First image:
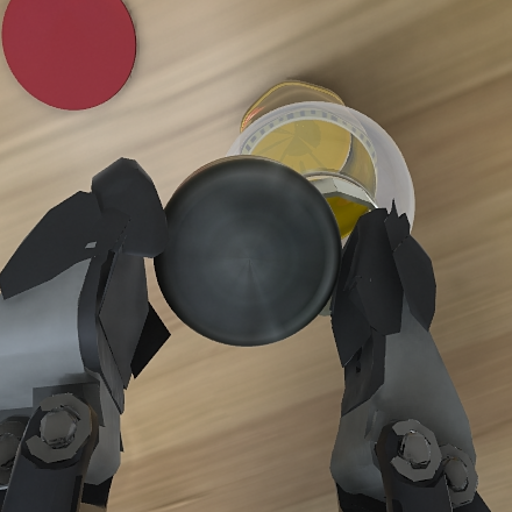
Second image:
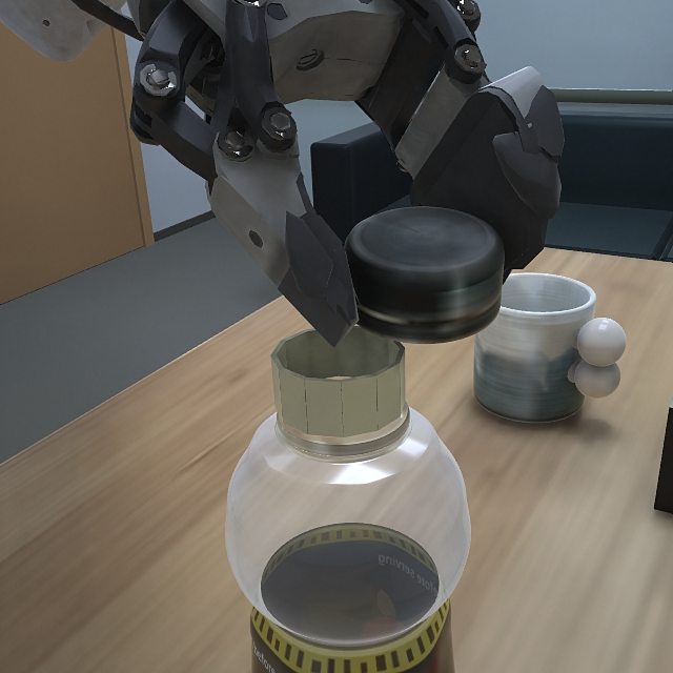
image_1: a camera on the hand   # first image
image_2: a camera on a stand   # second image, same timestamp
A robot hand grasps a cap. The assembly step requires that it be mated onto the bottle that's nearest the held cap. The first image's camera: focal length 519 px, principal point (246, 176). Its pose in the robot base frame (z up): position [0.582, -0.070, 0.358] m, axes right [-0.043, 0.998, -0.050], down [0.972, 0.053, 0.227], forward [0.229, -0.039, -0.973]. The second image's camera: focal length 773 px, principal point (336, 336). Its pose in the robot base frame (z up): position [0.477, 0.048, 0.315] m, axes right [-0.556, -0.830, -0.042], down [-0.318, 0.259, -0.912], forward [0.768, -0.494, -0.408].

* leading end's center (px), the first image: (245, 238)
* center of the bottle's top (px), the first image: (330, 255)
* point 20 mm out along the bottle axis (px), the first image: (339, 288)
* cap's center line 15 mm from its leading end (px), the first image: (248, 253)
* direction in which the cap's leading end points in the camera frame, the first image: [-0.05, -0.09, 1.00]
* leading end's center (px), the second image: (421, 301)
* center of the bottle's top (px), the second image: (338, 351)
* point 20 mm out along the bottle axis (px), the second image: (334, 280)
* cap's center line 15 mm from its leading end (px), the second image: (423, 251)
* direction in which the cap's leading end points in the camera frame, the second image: [0.04, 0.83, 0.56]
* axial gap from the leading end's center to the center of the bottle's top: 10.7 mm
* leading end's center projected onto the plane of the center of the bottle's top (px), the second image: (421, 337)
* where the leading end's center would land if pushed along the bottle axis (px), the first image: (247, 225)
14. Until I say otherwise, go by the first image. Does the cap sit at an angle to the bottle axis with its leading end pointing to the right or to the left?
left
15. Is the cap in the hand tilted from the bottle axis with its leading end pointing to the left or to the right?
left
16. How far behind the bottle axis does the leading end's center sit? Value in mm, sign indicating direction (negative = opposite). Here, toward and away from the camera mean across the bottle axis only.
-10.3
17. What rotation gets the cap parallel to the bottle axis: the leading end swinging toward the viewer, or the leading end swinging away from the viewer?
toward
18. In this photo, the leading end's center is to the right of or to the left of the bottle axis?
left
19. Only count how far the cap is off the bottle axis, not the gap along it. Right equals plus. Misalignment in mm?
-21.4 mm
